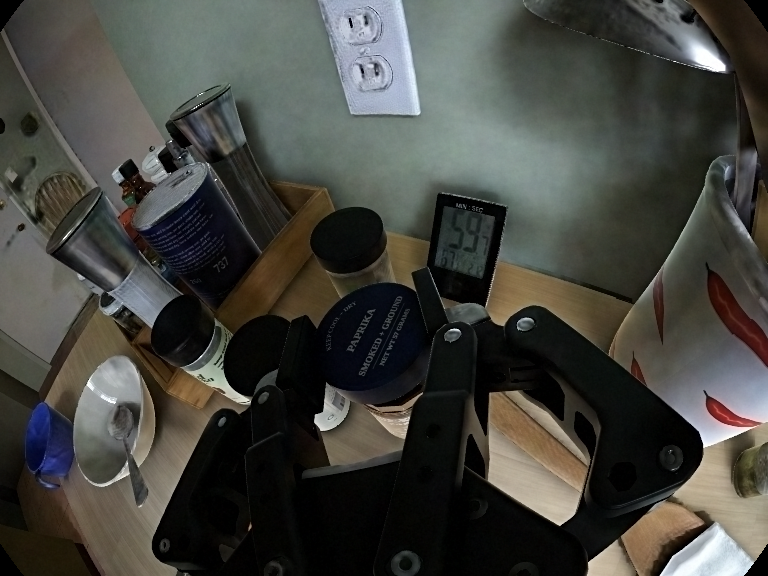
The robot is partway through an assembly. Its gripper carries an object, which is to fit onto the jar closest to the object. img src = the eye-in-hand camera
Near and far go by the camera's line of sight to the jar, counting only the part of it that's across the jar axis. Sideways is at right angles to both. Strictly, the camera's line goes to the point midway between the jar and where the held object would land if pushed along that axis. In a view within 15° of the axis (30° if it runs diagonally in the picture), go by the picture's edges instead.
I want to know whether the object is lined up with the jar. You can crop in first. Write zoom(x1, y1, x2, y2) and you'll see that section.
zoom(290, 250, 490, 450)
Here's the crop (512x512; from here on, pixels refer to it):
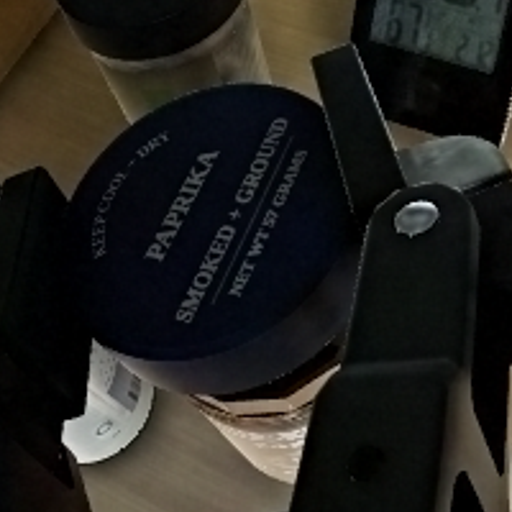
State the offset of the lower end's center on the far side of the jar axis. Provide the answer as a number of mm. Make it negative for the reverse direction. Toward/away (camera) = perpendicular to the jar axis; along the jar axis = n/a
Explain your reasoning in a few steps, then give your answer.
Lower end at [229, 251], jar at [252, 290]
Gap along the axis ≈ 22.5 mm
Pushed straight on, it lands at [253, 300]
Its miss has a component of 10.4 px towards the camera
Scale that way ≈ 4.88 px/mm
Offset = 10.4 / 4.88 = 2.1 mm
Answer: -2.1
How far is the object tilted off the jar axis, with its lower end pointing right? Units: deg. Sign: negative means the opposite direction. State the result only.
+7
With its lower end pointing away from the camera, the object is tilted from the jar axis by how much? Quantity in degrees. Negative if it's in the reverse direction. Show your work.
Lower end at [229, 251]
10 mm back along its center line: [204, 218]
If it were straight, that would be at [215, 223]
The difference has a component of 10.5 px away from the camera
At about 5.71 px/mm, that's 10.5 / 5.71 = 1.8 mm
Its back end leans asin(1.8 / 10) = 10° that way, so its lower end points towards the camera
Answer: -10
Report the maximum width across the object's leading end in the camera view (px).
308 px
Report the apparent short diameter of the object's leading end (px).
241 px
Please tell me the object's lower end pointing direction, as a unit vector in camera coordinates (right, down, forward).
[0.37, 0.64, 0.68]
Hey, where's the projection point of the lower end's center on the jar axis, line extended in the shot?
[227, 238]
